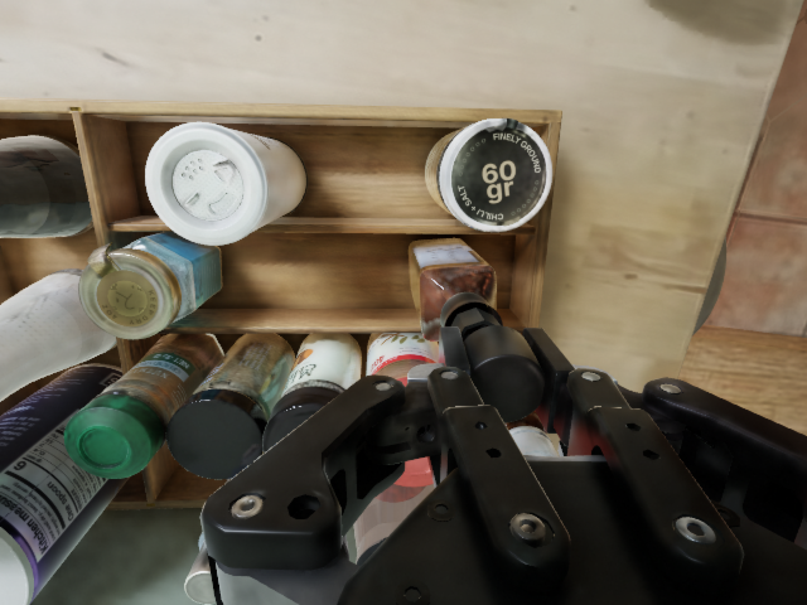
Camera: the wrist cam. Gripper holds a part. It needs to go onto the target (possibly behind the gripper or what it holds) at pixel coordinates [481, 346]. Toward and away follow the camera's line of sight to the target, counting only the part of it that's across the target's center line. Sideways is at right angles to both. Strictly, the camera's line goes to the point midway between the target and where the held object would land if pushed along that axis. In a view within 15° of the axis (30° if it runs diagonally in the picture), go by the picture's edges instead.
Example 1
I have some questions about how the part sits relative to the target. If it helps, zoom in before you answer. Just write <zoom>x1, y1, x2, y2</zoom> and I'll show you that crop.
<zoom>390, 290, 540, 440</zoom>
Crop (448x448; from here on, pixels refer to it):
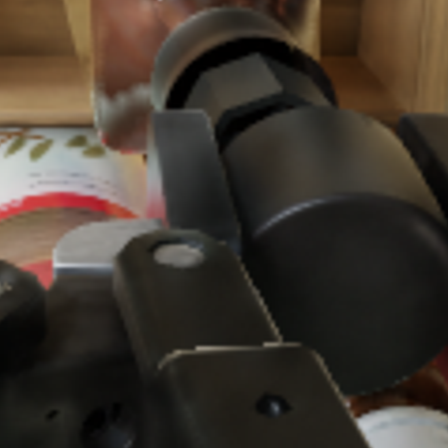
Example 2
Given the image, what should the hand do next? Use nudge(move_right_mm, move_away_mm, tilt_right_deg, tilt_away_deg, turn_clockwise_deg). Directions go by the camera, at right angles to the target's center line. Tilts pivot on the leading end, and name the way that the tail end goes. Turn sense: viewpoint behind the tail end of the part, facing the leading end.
nudge(-1.9, 1.5, 7, -5, 0)
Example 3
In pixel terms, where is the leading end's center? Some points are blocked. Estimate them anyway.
(310, 201)
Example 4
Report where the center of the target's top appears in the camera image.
(273, 168)
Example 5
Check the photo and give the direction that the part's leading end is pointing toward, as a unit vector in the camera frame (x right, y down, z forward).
[0.00, -0.43, 0.90]
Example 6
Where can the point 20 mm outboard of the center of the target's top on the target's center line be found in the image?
(311, 234)
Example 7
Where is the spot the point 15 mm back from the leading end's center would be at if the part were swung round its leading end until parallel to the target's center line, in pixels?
(344, 258)
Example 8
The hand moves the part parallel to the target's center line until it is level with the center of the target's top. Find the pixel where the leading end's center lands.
(280, 152)
